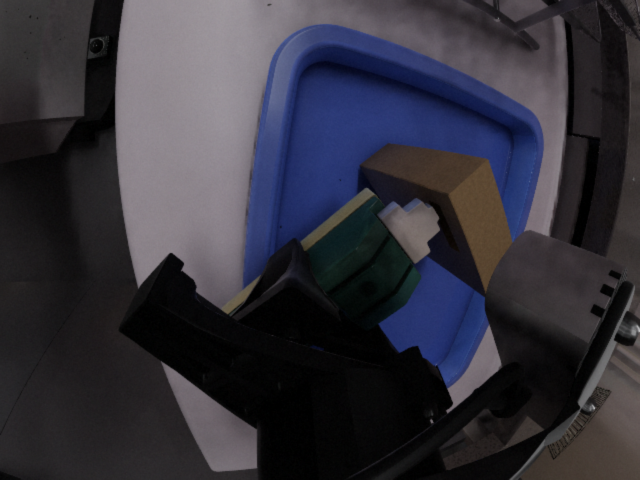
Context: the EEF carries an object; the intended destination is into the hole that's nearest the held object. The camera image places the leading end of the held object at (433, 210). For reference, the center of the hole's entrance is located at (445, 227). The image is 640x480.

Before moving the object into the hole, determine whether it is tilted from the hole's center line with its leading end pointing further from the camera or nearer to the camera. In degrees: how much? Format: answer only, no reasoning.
Nearer, 10 degrees

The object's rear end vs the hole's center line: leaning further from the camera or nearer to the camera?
Further

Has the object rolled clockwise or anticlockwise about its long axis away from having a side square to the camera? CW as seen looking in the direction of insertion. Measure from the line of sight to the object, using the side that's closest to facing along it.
Clockwise

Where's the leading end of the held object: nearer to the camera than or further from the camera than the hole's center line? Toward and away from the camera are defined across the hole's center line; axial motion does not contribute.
Nearer

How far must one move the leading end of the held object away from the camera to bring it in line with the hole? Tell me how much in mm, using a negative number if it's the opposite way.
10

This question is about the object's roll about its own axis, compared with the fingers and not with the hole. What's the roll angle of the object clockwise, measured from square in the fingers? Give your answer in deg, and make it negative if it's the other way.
-6
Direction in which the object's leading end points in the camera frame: [0.76, -0.62, -0.17]
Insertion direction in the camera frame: [0.78, -0.63, 0.00]
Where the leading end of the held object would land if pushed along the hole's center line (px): (436, 206)
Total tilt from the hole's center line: 10 degrees
